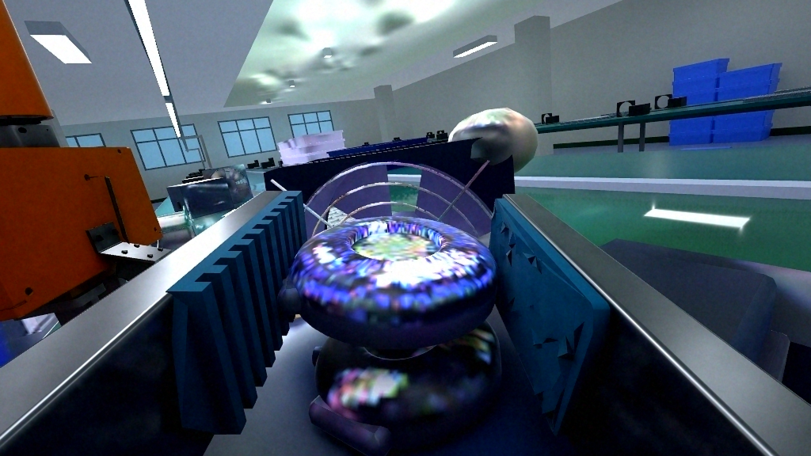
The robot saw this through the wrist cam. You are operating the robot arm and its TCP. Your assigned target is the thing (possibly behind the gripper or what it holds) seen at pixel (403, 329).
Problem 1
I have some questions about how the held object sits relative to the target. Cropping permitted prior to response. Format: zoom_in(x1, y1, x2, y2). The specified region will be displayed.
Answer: zoom_in(280, 126, 610, 456)
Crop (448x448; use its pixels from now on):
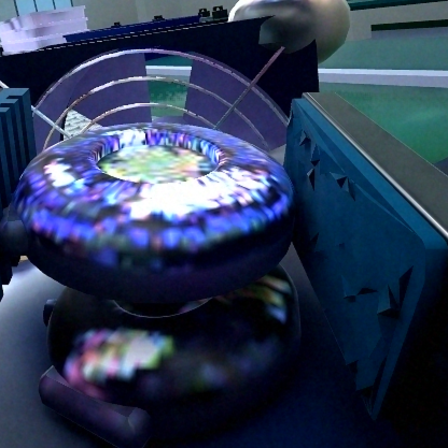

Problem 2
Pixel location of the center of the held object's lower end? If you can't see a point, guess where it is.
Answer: [156, 218]

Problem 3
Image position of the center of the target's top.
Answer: [166, 276]

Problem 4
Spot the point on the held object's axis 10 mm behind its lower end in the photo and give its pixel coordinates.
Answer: [157, 164]

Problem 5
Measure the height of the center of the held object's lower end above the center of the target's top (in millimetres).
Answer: 11.8

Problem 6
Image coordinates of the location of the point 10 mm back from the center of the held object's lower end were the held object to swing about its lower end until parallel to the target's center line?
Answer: [146, 163]

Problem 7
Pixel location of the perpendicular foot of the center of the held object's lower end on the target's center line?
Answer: [156, 217]

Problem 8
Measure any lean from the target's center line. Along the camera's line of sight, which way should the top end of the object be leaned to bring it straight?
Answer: Away from the camera

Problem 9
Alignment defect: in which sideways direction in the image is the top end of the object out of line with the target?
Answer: Right

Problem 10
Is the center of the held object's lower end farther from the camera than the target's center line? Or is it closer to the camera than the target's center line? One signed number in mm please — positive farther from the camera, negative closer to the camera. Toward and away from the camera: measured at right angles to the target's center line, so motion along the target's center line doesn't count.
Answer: -0.4

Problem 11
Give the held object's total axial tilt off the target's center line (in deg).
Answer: 11
